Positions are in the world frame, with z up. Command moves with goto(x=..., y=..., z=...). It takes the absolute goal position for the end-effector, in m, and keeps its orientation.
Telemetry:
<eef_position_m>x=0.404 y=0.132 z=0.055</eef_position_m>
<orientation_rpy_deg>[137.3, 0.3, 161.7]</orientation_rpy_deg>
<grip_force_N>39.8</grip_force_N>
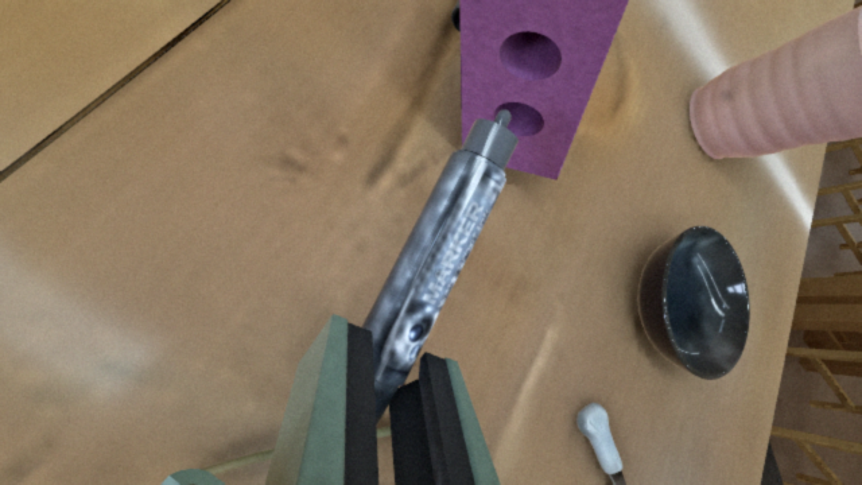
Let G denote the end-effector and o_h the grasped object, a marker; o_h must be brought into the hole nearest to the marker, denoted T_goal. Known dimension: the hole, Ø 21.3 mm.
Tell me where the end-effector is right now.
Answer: x=0.404 y=0.132 z=0.055
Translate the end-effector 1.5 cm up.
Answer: goto(x=0.404, y=0.132, z=0.070)
